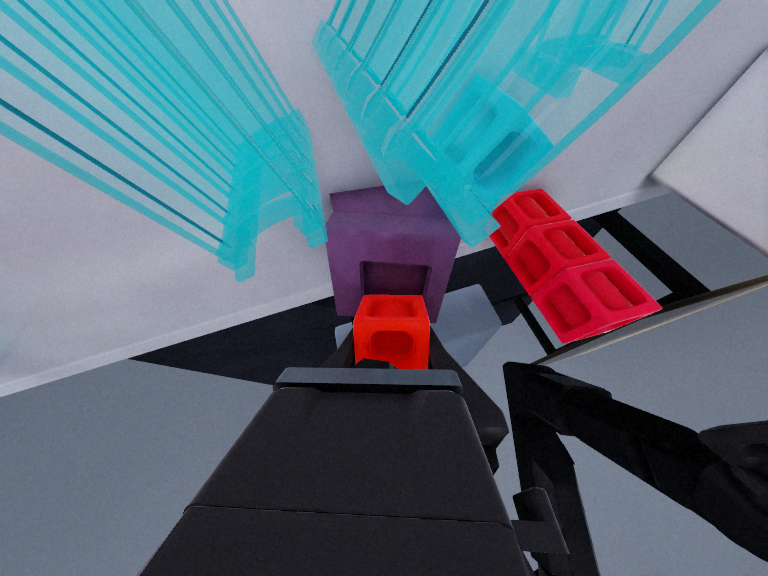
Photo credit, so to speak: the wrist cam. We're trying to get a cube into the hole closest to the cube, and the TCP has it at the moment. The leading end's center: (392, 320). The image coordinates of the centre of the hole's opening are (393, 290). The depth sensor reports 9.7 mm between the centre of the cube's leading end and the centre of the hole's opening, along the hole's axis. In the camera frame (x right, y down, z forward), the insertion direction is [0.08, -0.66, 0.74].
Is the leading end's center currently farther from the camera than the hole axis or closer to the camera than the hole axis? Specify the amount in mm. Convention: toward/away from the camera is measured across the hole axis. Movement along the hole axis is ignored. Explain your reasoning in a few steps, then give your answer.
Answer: Leading end at (392, 320), hole at (393, 290)
Gap along the axis ≈ 9.7 mm
Pushed straight in, it lands at (393, 311)
Its miss has a component of 20.9 px farther from the camera
Scale that way ≈ 0.91 px/mm
Offset = 20.9 / 0.91 = 23.0 mm
Answer: Farther, 23.0 mm

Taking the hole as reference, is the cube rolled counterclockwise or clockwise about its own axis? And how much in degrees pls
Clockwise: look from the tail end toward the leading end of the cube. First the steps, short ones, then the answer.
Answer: Across its leading end, its midline runs from (364, 320) to (421, 321)
Matched to the hole, that would run from (364, 318) to (421, 322)
So it's rolled about 4° counterclockwise
Answer: Counterclockwise, 4 degrees

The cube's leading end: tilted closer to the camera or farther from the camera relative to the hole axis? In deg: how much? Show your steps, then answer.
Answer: If it were straight, the cube would be seen about 50° from end-on
It's seen about 27° from end-on
Its tail end leans 50 - 27 = 23° closer to the camera, so its leading end points farther from the camera
Answer: Farther, 23 degrees

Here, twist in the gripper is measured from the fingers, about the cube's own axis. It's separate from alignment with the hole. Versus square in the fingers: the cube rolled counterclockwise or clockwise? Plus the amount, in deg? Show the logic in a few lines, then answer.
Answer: Across its leading end, its midline runs from (364, 320) to (421, 321)
Square in the fingers, that would run from (364, 320) to (421, 320)
So it's rolled about 1° clockwise
Answer: Clockwise, 1 degree
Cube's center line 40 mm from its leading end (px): (391, 351)
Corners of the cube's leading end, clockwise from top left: (363, 294), (422, 294), (420, 345), (365, 344)
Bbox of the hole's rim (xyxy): [359, 260, 432, 315]
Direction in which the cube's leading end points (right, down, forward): [0.06, -0.33, 0.94]
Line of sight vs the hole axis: 42 degrees
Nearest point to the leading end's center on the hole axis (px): (392, 299)
